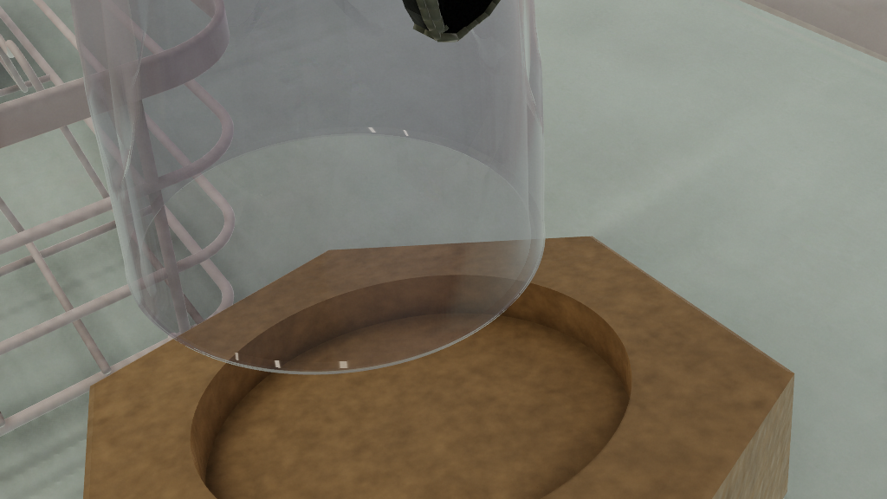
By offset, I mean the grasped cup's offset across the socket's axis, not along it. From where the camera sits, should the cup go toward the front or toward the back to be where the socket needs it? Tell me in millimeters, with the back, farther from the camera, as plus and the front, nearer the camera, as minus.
-15.7 mm
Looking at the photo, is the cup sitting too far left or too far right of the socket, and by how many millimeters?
Too far left, 7.9 mm
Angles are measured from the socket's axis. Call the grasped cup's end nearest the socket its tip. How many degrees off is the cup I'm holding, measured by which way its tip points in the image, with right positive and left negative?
-5.3°
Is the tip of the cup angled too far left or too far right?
Too far left
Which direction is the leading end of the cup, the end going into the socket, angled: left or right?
left
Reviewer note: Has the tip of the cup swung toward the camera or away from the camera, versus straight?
The tip has swung 12.1° away from the camera.
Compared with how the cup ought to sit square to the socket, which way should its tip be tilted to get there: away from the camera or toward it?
Toward it
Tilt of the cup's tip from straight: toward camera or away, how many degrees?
Away, 12.1°
